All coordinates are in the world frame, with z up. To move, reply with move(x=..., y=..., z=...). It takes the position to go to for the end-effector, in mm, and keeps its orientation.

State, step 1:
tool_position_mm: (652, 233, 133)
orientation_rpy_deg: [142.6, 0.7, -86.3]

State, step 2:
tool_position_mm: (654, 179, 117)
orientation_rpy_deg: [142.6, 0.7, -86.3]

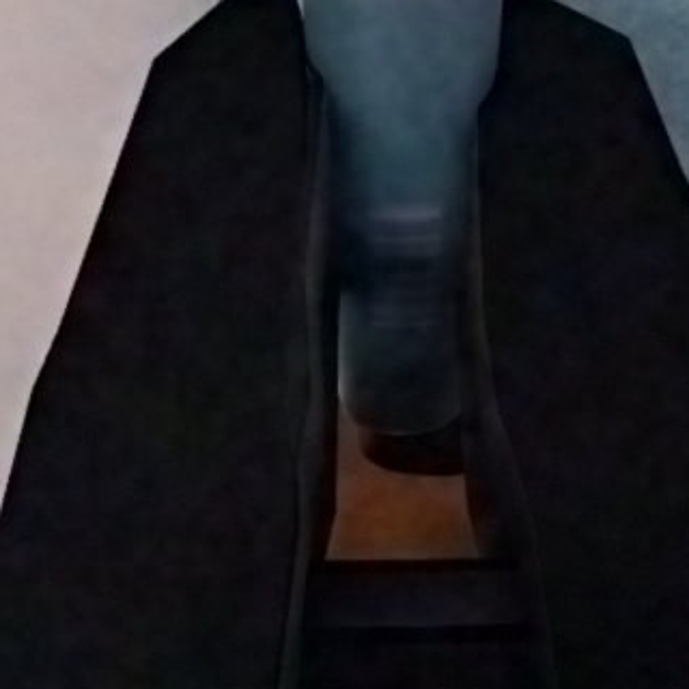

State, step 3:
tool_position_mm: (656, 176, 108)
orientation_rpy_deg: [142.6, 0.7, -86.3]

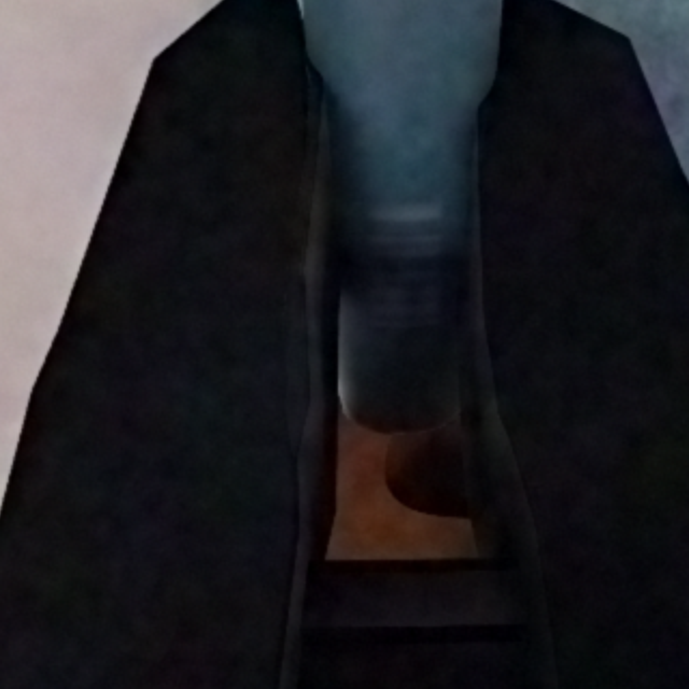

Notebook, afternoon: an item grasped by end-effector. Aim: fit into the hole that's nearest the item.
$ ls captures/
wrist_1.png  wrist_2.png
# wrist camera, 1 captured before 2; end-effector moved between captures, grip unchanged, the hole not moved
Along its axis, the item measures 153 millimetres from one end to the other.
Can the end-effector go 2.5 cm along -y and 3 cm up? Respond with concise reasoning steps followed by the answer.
Now at (656, 176, 108)
Move by (0, -25, 30)
x: 656 + 0 = 656
y: 176 - 25 = 151
z: 108 + 30 = 138
=> move(x=656, y=151, z=138)
